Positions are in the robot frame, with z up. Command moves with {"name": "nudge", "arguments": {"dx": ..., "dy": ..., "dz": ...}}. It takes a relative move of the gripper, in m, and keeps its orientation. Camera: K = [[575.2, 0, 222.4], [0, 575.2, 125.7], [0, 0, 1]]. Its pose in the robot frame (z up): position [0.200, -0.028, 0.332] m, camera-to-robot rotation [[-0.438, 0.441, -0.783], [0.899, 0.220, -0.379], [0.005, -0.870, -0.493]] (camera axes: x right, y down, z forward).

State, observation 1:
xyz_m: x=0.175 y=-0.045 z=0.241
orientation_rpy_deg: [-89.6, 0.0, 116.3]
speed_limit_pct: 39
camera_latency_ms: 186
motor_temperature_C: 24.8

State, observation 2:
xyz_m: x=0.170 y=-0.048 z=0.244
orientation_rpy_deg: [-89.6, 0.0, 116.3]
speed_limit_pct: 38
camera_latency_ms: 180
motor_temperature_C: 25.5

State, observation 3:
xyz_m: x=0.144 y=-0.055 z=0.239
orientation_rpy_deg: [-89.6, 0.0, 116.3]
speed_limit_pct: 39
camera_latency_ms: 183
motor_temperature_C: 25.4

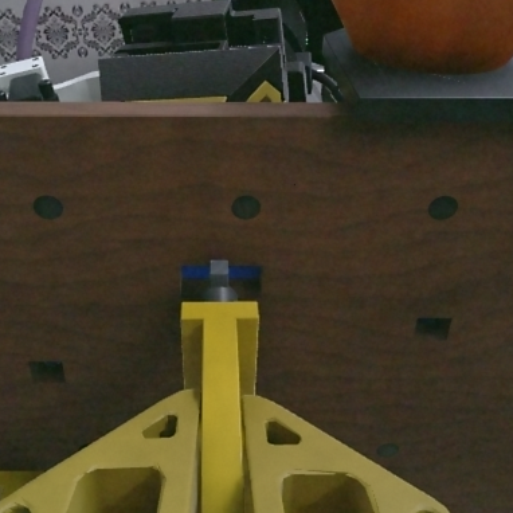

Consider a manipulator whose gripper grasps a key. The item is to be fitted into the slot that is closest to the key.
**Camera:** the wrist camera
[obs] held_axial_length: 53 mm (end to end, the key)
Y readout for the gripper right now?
-0.055
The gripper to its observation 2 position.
{"name": "nudge", "arguments": {"dx": 0.026, "dy": 0.007, "dz": 0.005}}
